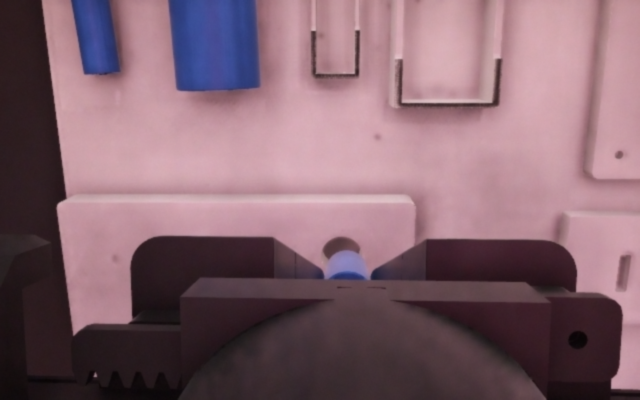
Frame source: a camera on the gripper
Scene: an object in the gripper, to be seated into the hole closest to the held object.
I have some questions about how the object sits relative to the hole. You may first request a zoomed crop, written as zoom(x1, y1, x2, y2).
zoom(260, 190, 380, 310)
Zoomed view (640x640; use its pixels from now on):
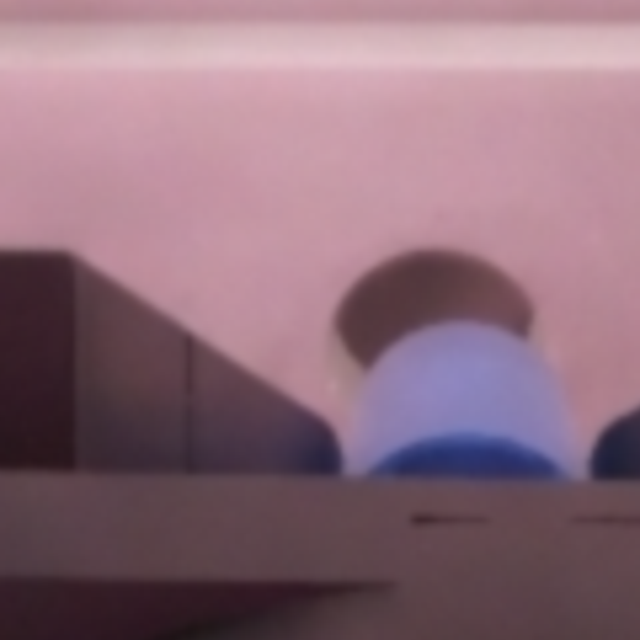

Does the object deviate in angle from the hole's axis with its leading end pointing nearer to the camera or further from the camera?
further

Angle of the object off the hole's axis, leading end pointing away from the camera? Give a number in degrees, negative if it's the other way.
12

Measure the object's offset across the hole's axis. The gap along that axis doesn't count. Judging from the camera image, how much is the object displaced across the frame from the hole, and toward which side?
1.8 mm toward the right

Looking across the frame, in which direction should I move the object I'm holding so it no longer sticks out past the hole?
To the left.

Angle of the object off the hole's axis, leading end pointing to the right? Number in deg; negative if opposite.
0

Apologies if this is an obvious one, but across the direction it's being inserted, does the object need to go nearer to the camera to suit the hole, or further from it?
further

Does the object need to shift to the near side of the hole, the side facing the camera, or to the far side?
far
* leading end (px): [462, 430]
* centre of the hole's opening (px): [435, 354]
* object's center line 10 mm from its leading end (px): [462, 453]
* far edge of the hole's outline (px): [439, 456]
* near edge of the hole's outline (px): [430, 250]
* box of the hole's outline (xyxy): [326, 251, 543, 456]
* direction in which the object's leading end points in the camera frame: [0.04, -0.03, 1.00]
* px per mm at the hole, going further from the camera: 11.9
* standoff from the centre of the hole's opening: 19.9 mm
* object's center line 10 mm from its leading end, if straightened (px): [465, 484]
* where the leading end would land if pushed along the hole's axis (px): [456, 336]
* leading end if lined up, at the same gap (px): [438, 450]
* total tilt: 12 deg
